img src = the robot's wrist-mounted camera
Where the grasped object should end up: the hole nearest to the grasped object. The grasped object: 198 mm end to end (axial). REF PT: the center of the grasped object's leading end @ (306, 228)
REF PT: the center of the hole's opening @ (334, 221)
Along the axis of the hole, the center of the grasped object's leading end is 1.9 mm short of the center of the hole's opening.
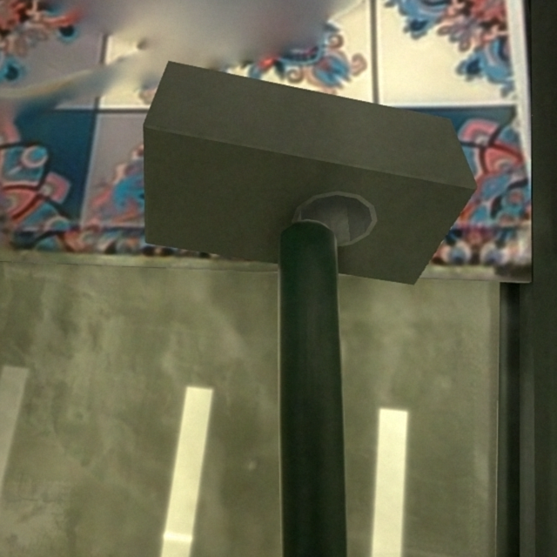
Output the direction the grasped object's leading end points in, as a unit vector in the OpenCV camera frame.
[0.02, -0.84, 0.54]
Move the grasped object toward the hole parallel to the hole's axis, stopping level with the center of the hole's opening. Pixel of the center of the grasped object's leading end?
(306, 222)
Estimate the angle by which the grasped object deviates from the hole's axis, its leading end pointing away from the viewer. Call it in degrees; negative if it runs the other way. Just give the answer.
-8
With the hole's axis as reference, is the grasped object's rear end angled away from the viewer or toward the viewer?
away
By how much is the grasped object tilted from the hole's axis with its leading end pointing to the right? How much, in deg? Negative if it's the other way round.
0
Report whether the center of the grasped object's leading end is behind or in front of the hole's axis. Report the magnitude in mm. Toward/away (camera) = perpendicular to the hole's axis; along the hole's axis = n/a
0.0 mm
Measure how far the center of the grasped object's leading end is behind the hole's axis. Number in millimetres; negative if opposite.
0.0
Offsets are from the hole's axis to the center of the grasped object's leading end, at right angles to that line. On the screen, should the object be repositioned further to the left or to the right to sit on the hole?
It should be repositioned further to the right.
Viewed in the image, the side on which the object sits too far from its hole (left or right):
Left
